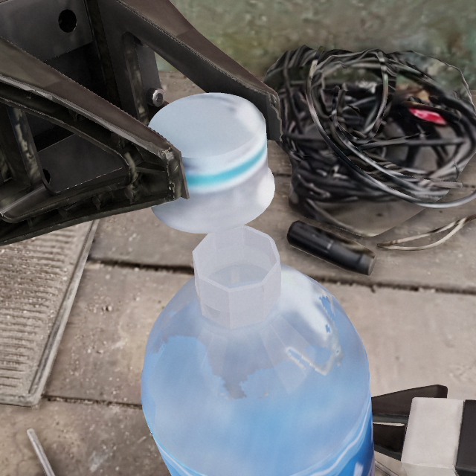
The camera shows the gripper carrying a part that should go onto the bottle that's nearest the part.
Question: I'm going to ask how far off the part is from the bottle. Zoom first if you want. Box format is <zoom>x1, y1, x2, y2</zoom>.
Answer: <zoom>70, 60, 350, 340</zoom>
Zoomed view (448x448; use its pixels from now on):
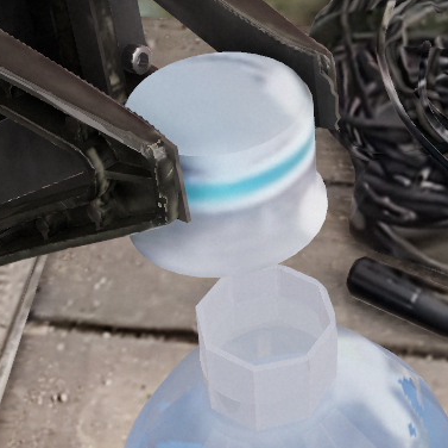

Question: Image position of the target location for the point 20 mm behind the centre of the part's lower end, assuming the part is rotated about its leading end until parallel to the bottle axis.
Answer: (221, 119)

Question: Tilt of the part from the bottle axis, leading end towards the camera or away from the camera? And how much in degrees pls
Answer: Towards, 4.7 deg

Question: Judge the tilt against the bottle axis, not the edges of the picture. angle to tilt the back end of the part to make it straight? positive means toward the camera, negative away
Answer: +4.7°

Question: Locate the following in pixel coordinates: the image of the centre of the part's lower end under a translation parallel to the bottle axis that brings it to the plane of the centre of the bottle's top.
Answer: (235, 338)

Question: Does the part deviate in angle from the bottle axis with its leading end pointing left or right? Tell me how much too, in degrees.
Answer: Right, 2.9 deg

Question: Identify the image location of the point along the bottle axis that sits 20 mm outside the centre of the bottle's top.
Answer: (262, 245)

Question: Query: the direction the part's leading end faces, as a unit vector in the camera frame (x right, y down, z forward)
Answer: [0.07, 0.71, 0.70]

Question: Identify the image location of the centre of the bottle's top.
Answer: (265, 315)

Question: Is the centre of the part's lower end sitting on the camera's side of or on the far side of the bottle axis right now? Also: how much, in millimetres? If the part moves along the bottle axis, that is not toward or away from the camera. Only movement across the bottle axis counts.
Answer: Camera's side, 5.6 mm

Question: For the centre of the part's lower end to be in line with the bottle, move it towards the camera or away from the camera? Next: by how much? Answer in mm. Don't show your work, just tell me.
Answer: Away, 5.6 mm

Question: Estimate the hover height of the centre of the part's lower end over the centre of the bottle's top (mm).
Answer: 35.2 mm

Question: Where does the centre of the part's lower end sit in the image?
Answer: (227, 210)

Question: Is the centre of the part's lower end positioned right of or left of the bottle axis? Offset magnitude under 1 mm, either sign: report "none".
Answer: Left
